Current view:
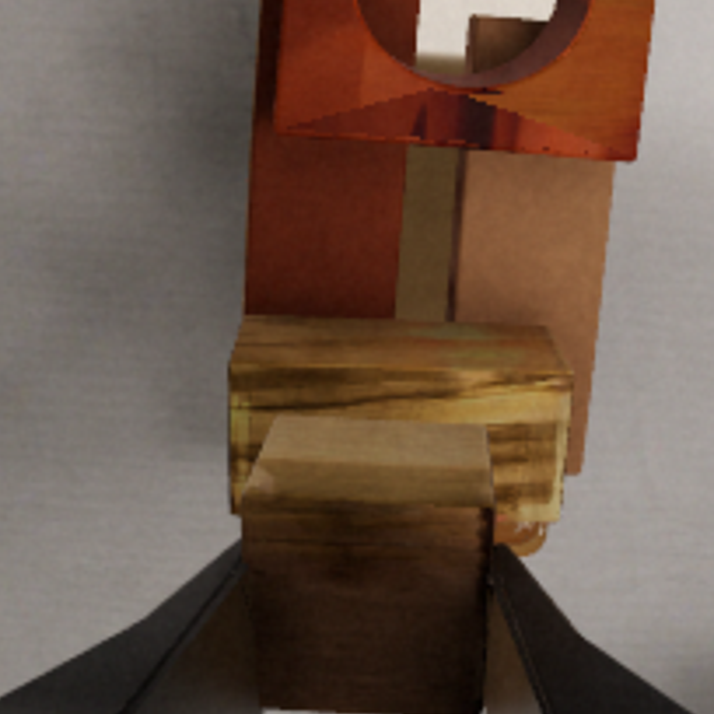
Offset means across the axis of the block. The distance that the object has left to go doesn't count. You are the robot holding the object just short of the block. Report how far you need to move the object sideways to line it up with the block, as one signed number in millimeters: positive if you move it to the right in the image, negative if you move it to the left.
+4.4 mm

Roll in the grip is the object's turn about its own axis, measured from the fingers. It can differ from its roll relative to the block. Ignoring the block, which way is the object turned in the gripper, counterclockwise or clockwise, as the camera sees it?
It's turned clockwise in the gripper.

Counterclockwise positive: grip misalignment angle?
-2°

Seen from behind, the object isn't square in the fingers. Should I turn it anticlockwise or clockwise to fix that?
anticlockwise

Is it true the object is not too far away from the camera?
Yes

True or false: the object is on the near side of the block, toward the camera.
True

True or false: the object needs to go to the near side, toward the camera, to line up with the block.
False

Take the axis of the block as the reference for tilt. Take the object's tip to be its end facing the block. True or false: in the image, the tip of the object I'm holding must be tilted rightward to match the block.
False

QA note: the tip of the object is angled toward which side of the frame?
Right

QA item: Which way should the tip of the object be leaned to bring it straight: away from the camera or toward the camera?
The tip should be leaned 3° toward the camera.

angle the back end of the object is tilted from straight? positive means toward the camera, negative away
+3°

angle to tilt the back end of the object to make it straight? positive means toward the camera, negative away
-3°
